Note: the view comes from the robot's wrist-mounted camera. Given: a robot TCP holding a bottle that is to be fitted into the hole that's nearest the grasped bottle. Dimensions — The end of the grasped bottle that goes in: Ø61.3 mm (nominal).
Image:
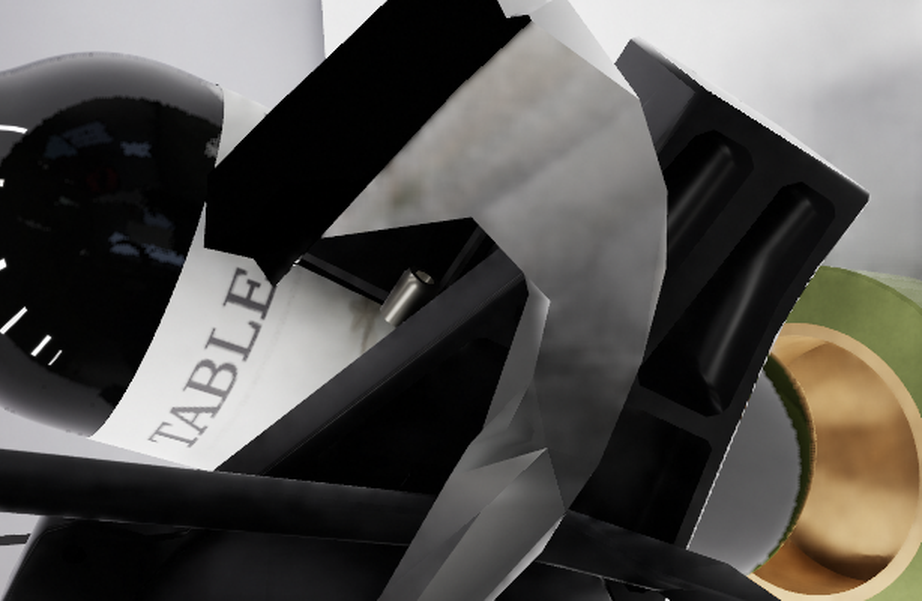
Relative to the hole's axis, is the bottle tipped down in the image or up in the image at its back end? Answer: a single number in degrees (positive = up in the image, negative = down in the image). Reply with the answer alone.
+17.1
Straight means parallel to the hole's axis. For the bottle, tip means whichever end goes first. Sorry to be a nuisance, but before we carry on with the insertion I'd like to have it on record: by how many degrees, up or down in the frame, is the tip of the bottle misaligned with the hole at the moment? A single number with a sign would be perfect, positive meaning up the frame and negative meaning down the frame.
-17.1°
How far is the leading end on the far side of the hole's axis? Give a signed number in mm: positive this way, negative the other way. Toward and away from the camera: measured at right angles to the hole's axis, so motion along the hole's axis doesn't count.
+2.8
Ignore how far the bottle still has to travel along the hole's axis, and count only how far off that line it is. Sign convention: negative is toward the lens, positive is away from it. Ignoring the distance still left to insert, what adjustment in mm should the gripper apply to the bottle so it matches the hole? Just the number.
-2.8
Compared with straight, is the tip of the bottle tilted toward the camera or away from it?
The tip is tilted 2.4° toward the camera.
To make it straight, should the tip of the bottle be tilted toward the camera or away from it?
The tip should be tilted 2.4° away from the camera.
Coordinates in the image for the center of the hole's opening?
(793, 462)
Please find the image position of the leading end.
(715, 464)
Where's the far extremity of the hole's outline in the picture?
(693, 469)
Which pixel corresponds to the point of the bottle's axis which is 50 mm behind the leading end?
(549, 403)
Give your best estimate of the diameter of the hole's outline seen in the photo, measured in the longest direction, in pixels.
264 px
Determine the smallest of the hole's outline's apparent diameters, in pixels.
222 px
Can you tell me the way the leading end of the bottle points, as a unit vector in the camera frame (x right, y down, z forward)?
[0.83, 0.33, 0.45]
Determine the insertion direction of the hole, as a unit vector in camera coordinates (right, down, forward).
[0.82, 0.06, 0.57]
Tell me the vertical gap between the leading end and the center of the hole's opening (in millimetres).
25.5 mm
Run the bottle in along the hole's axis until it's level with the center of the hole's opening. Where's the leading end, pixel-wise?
(782, 459)
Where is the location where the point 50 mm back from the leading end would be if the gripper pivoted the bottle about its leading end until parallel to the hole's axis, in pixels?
(554, 475)
